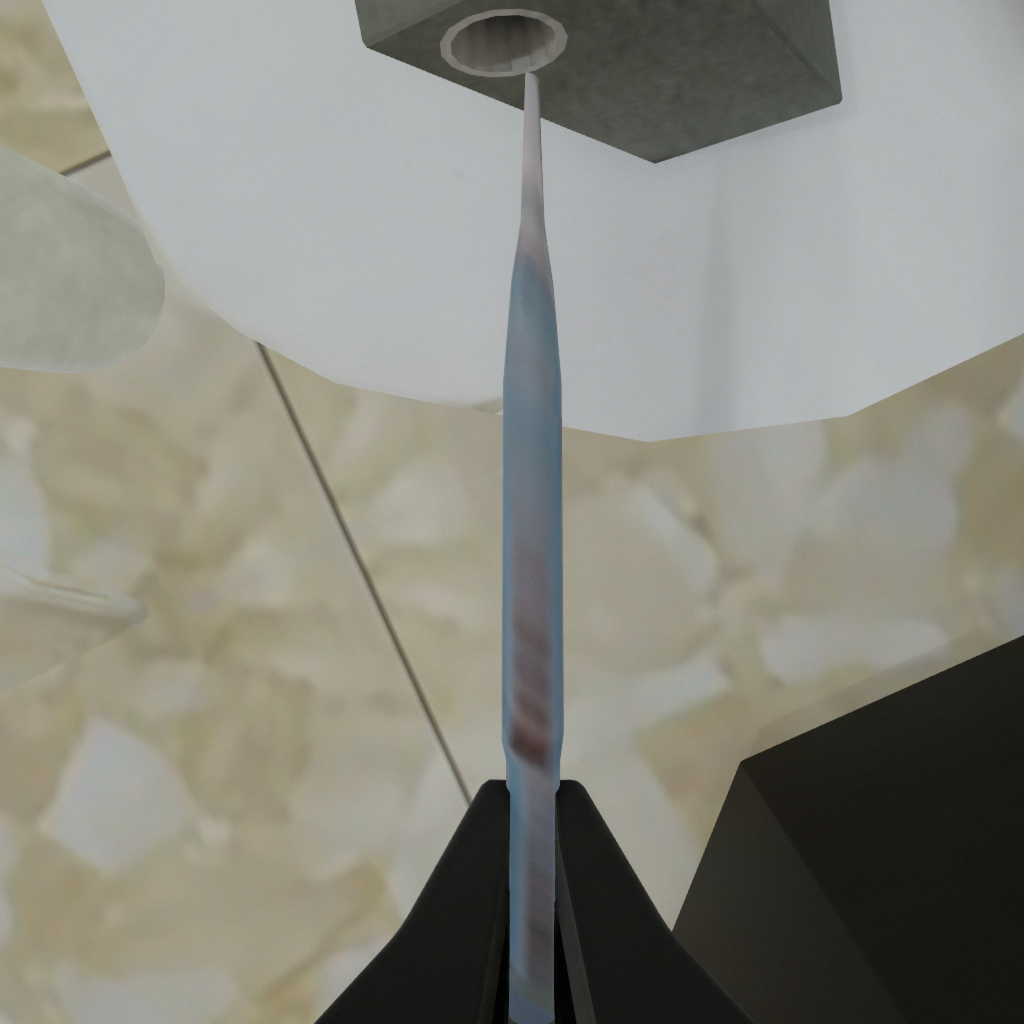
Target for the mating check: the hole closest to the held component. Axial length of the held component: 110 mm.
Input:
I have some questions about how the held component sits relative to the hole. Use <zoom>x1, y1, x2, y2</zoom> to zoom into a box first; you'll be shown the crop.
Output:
<zoom>240, 0, 840, 600</zoom>
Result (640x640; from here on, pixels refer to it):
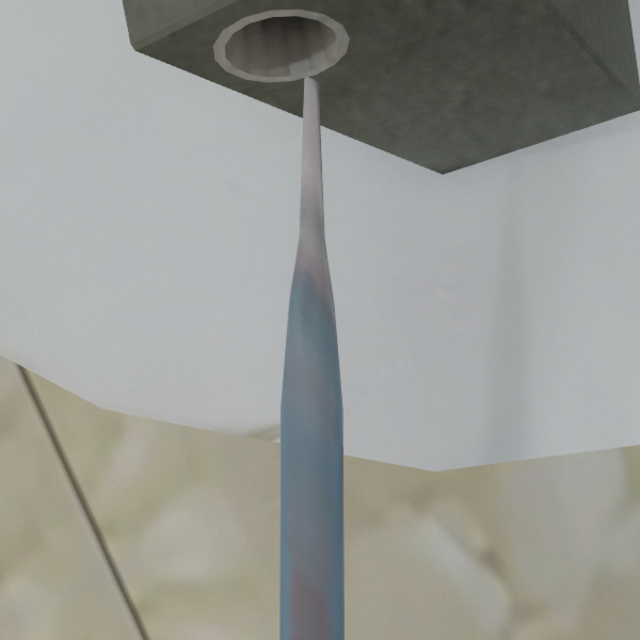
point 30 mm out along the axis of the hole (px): [335, 348]
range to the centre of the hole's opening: 10.8 cm
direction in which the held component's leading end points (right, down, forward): [0.00, -0.99, -0.11]
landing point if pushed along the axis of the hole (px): [303, 38]
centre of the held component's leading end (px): [311, 82]
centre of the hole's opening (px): [282, 48]
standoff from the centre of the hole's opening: 4.2 mm

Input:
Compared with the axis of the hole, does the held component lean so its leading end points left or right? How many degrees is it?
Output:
right, 10°

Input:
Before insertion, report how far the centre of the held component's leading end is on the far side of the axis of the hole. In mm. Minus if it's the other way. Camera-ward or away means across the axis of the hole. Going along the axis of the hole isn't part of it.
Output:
-1.4

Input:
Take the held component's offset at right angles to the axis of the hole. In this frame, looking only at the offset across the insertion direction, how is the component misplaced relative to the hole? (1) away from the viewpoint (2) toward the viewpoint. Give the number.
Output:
2

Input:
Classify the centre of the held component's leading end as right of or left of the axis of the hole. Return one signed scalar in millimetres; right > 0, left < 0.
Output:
2.3

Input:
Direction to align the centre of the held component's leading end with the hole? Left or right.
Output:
left
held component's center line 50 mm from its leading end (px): [311, 582]
